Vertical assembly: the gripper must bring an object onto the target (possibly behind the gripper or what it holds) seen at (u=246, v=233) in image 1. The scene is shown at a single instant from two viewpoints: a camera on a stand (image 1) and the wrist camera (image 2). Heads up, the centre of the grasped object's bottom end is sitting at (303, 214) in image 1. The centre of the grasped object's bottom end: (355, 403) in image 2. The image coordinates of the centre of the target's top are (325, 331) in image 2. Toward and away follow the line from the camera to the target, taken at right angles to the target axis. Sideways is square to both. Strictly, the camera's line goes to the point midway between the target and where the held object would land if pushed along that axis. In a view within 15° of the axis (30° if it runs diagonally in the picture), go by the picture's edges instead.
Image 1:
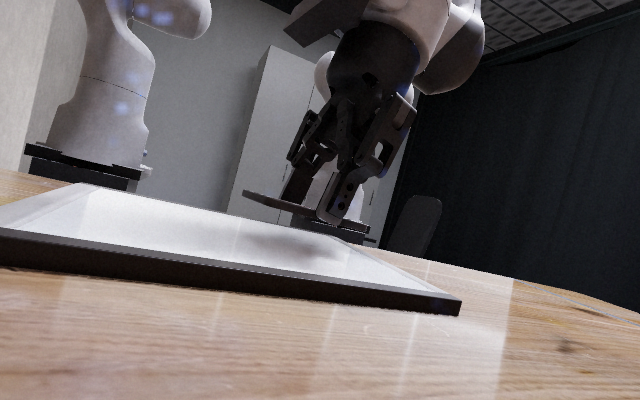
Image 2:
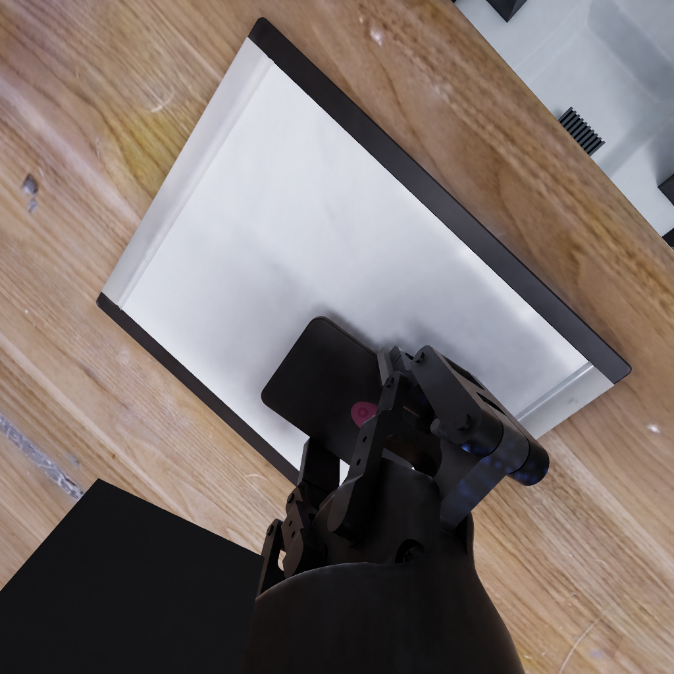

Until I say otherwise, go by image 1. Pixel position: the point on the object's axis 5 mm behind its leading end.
(305, 208)
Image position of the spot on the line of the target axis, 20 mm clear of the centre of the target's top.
(252, 210)
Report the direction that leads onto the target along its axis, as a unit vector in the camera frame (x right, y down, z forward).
[-0.26, 0.97, 0.02]
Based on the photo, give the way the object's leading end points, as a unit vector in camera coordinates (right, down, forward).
[-0.28, 0.96, -0.02]
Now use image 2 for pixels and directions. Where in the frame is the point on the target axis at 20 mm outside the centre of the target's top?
(316, 340)
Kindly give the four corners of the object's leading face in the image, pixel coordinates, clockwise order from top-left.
(318, 310), (459, 413), (388, 486), (260, 394)
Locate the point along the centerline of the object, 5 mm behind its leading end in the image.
(354, 407)
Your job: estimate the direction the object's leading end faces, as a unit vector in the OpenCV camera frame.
[0.18, -0.28, 0.94]
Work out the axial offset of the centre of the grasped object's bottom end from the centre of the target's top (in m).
0.0276 m
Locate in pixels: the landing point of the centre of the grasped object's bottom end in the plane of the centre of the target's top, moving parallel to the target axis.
(362, 384)
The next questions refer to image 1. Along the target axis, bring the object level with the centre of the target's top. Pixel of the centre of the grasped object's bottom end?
(295, 244)
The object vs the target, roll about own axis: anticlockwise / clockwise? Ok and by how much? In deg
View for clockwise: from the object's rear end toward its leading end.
anticlockwise, 6.5 degrees
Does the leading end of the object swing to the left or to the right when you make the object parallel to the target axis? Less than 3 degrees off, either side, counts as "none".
none
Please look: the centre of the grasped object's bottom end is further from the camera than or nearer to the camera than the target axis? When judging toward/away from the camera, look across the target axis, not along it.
further
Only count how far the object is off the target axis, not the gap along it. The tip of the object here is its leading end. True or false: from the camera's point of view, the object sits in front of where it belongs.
False
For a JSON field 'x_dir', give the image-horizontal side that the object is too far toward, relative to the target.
right
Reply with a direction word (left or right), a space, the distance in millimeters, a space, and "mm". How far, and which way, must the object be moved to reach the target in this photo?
left 42.5 mm
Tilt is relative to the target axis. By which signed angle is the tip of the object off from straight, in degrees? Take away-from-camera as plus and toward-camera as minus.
-2.0°
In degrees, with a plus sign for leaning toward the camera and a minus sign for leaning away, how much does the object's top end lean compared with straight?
-2.0°
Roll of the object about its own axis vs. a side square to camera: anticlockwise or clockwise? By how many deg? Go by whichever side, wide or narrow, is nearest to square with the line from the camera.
anticlockwise, 29.7 degrees
